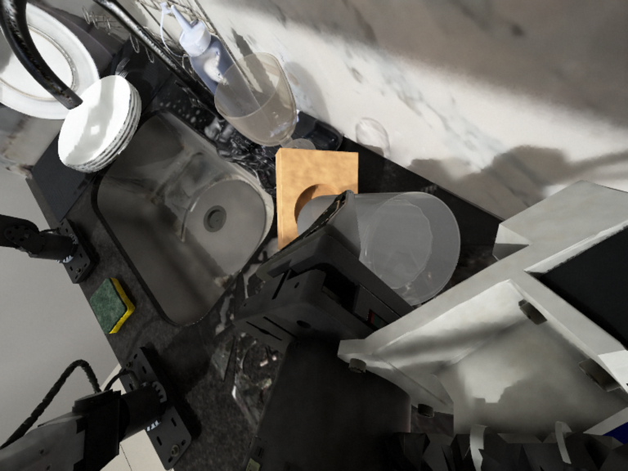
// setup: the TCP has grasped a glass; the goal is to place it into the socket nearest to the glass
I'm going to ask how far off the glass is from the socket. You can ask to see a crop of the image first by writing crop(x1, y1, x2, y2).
crop(270, 140, 480, 350)
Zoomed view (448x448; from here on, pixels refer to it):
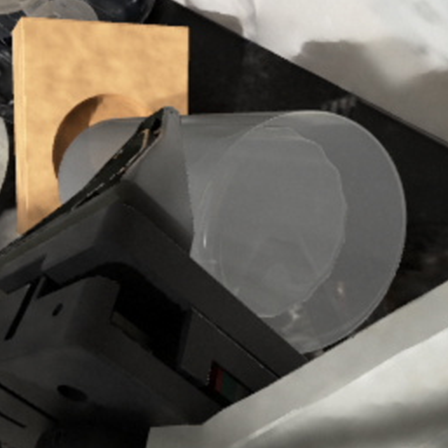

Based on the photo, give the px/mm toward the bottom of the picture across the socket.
1.7

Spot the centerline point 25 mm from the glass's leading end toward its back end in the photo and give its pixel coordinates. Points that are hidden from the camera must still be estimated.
(137, 187)

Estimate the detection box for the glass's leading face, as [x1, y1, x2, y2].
[57, 117, 177, 244]

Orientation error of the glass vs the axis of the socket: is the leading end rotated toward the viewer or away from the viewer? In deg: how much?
0.1 degrees away

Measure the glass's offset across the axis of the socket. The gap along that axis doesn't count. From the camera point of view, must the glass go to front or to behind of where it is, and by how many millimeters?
To behind, 6 mm

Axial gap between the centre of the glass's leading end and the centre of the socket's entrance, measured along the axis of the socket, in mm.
Hard to tell from this far: roughly 27 to 57 mm. A closer look would help.

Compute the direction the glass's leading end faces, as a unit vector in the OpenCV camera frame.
[-0.28, -0.14, 0.95]

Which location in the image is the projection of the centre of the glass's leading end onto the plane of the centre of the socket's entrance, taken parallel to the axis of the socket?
(98, 177)

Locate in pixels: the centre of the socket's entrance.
(111, 155)

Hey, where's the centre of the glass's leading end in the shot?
(119, 182)

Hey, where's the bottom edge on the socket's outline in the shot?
(103, 215)
